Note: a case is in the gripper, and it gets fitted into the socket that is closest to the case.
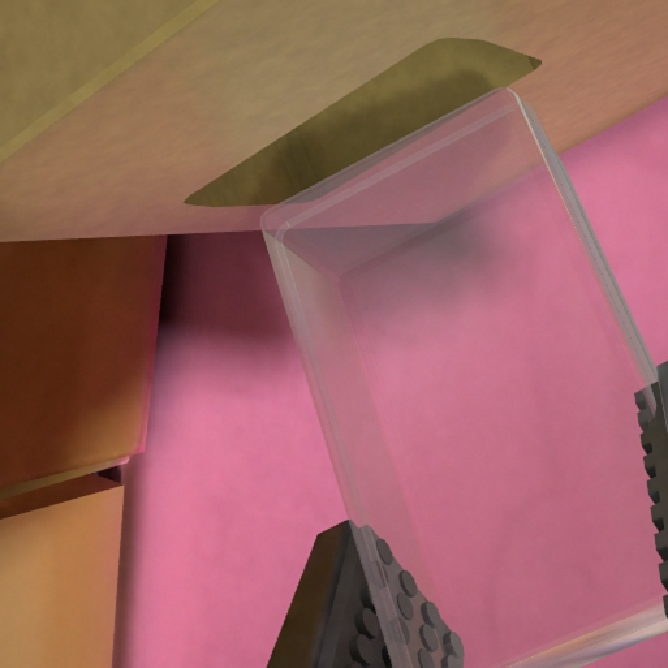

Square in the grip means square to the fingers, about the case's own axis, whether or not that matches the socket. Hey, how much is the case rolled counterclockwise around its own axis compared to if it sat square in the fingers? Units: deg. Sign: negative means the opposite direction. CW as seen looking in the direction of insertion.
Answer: -5

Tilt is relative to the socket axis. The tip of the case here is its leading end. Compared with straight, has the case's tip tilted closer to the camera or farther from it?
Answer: Farther from the camera.

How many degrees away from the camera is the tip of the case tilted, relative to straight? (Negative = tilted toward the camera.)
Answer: 19°

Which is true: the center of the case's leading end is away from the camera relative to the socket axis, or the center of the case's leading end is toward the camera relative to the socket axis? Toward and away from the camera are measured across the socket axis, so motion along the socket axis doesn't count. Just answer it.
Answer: away

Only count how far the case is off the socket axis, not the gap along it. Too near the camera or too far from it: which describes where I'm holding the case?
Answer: Too far from it.

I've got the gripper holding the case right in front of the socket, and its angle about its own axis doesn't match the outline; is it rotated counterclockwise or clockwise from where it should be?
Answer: It's rotated 16° clockwise from where it should be.

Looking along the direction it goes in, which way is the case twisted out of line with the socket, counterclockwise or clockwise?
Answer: It's twisted 16° clockwise out of line.

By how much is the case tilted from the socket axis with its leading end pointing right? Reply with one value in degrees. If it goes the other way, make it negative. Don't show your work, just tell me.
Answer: 2

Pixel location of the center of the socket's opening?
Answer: (366, 131)

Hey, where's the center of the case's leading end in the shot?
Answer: (411, 179)

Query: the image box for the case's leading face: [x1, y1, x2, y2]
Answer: [248, 69, 561, 270]

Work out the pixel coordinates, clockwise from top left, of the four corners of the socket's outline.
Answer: (171, 207), (445, 31), (553, 59), (307, 205)

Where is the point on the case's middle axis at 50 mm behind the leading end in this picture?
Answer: (547, 537)

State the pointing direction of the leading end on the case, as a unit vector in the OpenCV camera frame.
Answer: [-0.32, -0.84, 0.44]

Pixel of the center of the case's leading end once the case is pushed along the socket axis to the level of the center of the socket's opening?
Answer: (397, 146)
